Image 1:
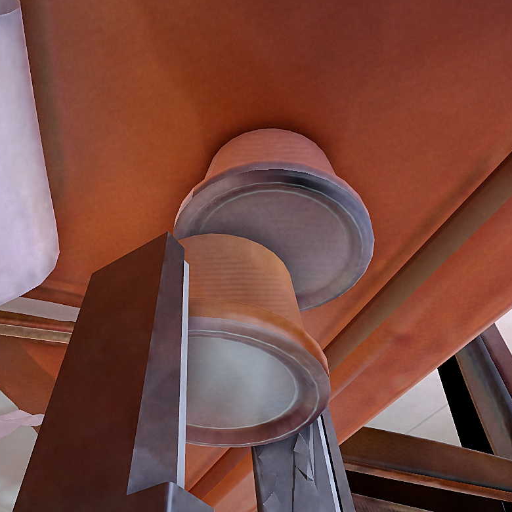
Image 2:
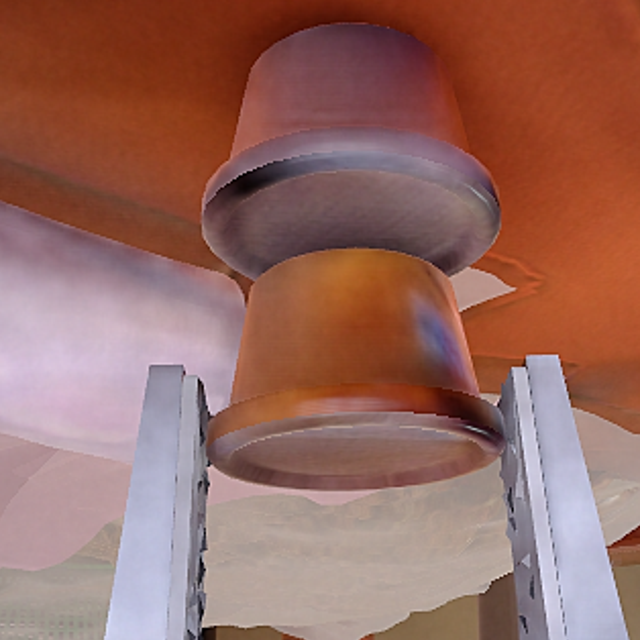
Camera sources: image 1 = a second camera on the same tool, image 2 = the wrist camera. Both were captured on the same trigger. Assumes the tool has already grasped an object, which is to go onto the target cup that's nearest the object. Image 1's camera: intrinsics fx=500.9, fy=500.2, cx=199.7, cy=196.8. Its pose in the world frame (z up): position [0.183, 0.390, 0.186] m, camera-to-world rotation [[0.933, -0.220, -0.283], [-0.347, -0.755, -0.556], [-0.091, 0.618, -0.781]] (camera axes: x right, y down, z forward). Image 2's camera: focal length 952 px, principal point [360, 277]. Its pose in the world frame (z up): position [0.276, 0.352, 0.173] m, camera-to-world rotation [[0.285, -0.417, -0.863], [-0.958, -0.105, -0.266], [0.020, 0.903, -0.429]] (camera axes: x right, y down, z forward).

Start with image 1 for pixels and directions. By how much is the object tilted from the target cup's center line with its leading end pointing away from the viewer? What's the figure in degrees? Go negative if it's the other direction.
-1.1
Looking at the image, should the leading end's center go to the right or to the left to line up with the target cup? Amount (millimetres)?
Right, 11 mm
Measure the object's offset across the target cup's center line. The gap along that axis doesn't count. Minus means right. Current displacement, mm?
11 mm
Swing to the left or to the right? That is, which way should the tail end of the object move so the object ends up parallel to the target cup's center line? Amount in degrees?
Right, 0.3°
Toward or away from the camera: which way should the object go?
Toward the camera
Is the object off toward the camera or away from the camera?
away from the camera
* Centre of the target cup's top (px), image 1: [270, 253]
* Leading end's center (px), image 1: [219, 281]
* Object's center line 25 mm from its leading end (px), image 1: [210, 391]
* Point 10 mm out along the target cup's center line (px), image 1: [271, 291]
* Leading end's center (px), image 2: [350, 289]
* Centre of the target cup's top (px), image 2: [351, 238]
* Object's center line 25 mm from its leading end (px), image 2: [356, 455]
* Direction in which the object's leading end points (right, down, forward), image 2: [-0.03, -0.91, 0.42]
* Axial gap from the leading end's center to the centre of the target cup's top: 2 mm
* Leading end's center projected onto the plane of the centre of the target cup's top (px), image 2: [350, 278]
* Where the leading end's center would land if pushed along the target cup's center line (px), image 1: [220, 275]
